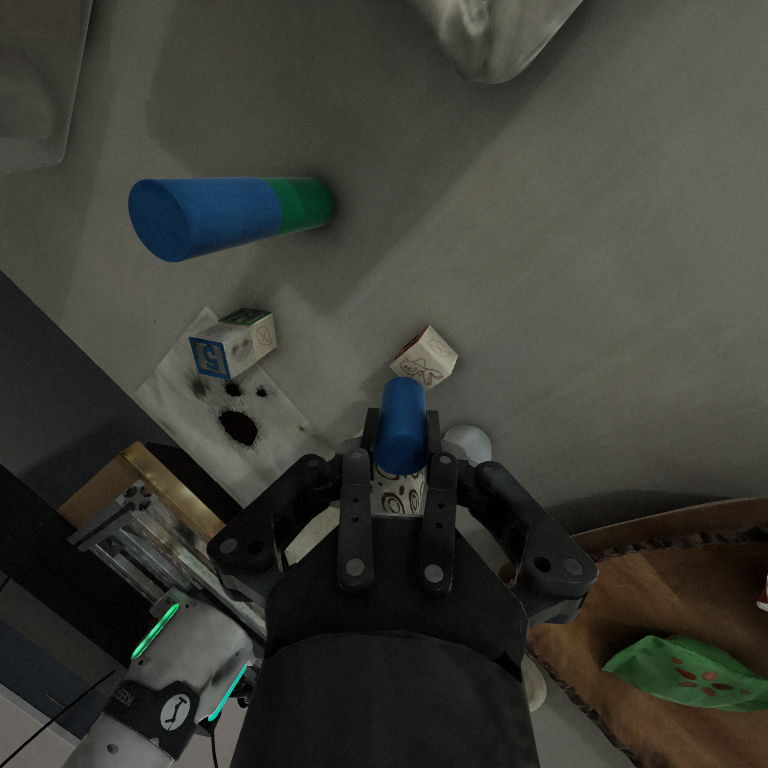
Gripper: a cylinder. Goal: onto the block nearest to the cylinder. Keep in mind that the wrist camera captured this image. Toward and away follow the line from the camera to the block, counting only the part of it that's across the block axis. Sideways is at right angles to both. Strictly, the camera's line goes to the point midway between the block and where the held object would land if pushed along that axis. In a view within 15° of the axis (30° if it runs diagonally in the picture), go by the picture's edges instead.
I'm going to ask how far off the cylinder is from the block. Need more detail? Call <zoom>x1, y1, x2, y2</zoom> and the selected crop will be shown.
<zoom>310, 310, 470, 470</zoom>
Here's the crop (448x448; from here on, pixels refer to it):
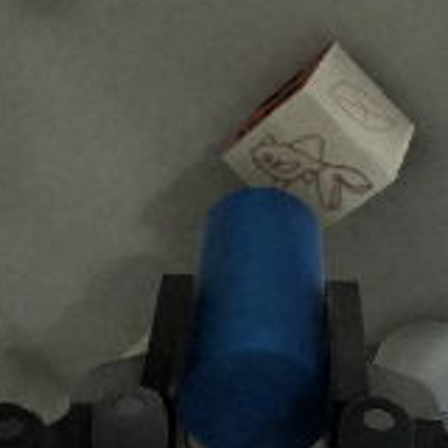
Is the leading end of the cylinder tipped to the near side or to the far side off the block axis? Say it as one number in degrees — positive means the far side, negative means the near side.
7
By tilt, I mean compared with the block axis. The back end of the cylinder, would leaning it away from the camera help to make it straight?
Yes
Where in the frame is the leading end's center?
x=260, y=238
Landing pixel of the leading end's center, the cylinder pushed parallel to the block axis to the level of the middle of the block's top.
x=268, y=223
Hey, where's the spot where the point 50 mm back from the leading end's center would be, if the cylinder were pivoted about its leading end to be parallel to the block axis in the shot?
x=187, y=366
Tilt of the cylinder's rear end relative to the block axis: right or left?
Right
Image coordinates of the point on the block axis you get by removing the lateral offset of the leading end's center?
x=296, y=183
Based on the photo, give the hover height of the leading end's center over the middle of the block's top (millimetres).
7.0 mm
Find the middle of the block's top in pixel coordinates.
x=304, y=169
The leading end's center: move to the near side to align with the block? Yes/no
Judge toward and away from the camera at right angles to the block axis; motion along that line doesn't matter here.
Yes
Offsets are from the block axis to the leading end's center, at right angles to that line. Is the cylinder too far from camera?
Yes
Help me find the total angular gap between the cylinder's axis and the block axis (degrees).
16°
